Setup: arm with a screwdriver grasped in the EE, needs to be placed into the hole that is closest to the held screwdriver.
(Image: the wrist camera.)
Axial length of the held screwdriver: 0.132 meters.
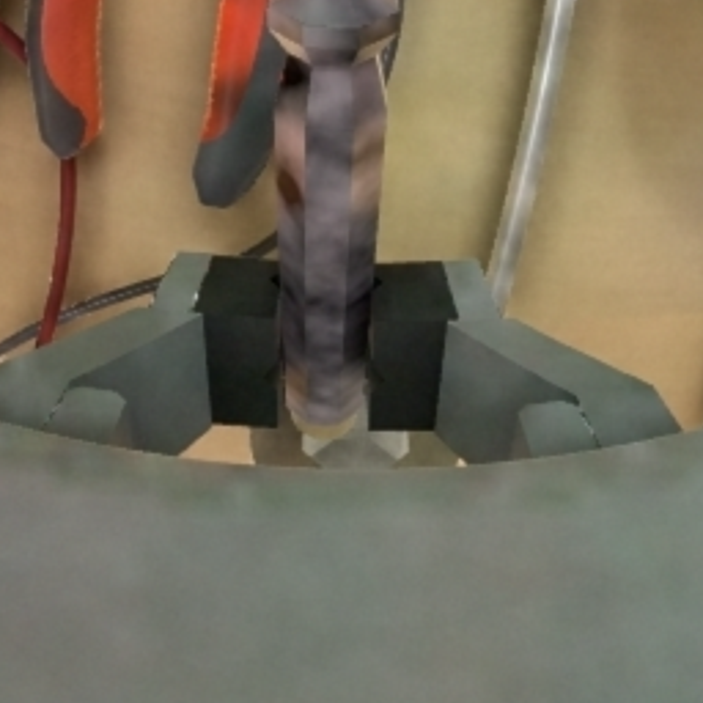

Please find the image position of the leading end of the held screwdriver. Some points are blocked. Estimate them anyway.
(324, 416)
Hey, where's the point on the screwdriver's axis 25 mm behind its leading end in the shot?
(325, 326)
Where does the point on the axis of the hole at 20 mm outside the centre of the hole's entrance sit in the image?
(360, 365)
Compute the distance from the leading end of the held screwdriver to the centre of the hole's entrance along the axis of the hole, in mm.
1.4
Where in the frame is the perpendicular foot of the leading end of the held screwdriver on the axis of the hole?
(355, 430)
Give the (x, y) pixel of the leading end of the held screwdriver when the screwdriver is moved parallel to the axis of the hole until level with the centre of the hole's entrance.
(324, 420)
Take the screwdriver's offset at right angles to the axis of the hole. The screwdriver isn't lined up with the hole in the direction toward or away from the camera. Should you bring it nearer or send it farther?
Nearer
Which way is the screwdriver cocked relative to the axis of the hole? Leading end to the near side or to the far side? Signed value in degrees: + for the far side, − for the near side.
1
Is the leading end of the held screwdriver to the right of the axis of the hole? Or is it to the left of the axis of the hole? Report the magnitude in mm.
5.0 mm left
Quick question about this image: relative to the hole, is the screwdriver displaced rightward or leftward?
It's displaced leftward.
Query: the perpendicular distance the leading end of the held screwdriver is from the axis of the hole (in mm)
5.6
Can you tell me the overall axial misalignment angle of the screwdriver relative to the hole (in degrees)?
2
